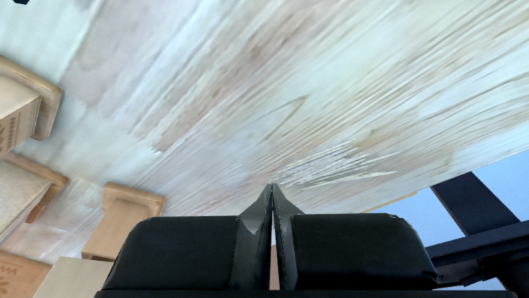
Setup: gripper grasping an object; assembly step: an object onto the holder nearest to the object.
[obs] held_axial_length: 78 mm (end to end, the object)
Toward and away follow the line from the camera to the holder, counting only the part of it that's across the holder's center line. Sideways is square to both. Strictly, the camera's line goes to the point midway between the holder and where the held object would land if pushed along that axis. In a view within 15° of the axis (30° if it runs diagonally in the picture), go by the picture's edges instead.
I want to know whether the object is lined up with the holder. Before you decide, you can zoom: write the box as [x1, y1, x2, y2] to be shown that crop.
[50, 188, 160, 298]
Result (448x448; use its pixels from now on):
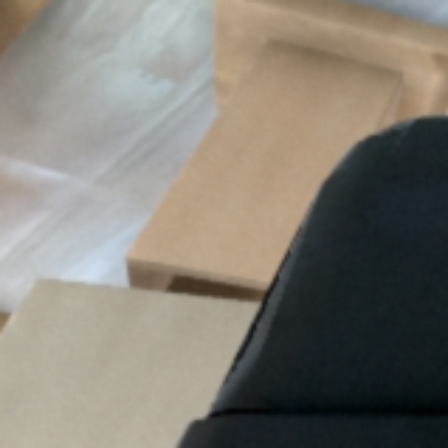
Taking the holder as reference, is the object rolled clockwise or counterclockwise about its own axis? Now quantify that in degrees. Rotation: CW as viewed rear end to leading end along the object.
0.7 degrees clockwise
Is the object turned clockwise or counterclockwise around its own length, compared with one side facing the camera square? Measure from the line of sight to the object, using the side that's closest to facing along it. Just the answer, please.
counterclockwise
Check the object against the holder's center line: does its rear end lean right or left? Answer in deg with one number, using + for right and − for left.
3.5
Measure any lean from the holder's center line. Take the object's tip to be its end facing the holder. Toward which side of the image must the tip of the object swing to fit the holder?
Right
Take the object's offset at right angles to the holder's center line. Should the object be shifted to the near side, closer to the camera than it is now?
Yes
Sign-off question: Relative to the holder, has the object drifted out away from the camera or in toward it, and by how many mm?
Out away from the camera, 7.6 mm
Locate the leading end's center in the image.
[170, 331]
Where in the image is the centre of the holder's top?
[213, 301]
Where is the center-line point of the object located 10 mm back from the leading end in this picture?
[142, 385]
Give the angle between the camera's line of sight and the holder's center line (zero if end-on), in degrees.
72.8
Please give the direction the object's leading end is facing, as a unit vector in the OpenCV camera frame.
[-0.06, -0.66, 0.75]
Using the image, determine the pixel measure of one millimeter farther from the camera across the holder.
1.8
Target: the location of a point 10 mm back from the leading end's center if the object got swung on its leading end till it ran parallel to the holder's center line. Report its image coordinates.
[138, 385]
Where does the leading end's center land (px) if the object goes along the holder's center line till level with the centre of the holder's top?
[183, 307]
